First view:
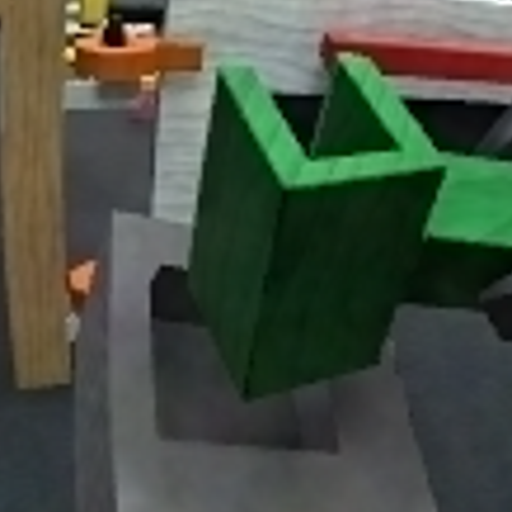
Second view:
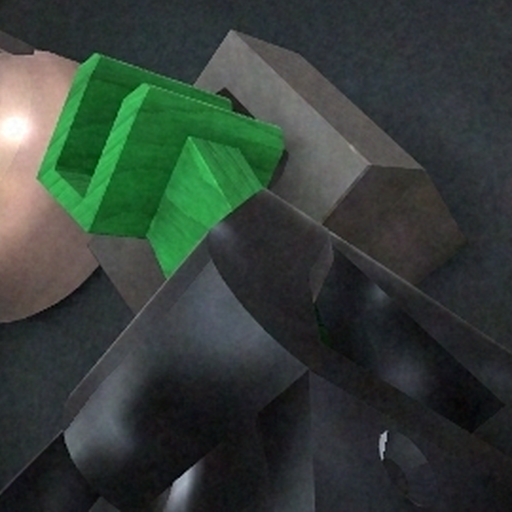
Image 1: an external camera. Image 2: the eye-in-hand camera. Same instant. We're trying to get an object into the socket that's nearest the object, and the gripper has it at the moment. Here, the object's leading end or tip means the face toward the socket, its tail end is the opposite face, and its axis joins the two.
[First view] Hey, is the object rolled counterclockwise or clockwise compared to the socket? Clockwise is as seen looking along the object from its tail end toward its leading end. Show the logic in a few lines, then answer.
Across its leading end, its midline runs from (208, 332) to (339, 302)
Matched to the socket, that would run from (204, 316) to (345, 317)
So it's rolled about 16° counterclockwise
So: counterclockwise

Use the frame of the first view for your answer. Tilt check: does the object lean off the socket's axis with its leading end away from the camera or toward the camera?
away

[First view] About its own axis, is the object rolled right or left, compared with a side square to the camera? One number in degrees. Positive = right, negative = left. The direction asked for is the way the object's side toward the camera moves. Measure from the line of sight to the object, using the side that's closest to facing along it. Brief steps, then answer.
Across its leading end, its midline runs from (208, 332) to (339, 302)
Square to the camera, that would run from (205, 301) to (346, 332)
So it's rolled about 32° right
So: +32

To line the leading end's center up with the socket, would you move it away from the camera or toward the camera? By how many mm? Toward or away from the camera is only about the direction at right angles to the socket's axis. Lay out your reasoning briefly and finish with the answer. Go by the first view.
The first view: leading end at (276, 317), socket at (239, 355)
The second view: leading end at (233, 170), socket at (217, 172)
Let g be the gap along the axis, d the offset away from the first view's camera, and s the offset to the right in the first view
s ≈ 2.7 mm
In the first view it looks 7.9 mm out along the axis: 0.7 g + 0.72 d - 0.01 s = 7.9
In the second view it looks -3.8 mm out along the axis: 0.61 g - 0.72 d - 0.33 s = -3.8
Solving: g = 3.8 mm, d = 7.3 mm
So: 7.3 mm toward

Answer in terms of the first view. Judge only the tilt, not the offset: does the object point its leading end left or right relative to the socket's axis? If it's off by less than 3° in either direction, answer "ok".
right

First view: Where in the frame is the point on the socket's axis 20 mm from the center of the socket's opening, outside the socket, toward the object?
(282, 264)

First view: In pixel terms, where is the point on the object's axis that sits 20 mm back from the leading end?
(297, 221)

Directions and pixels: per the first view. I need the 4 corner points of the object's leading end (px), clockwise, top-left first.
(179, 268), (305, 244), (378, 367), (243, 404)

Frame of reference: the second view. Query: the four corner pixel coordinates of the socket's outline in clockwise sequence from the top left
(220, 82), (295, 159), (213, 263), (150, 183)

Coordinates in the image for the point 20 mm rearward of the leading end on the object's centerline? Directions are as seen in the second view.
(167, 155)

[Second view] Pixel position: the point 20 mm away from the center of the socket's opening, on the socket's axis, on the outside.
(161, 170)

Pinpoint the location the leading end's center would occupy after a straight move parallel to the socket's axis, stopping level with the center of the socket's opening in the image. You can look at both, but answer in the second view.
(242, 171)

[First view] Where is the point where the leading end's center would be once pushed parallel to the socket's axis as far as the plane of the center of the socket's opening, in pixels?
(268, 333)

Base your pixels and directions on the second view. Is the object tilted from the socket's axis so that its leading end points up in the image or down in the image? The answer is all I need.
down

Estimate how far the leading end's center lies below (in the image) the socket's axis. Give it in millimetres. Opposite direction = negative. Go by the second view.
-0.6
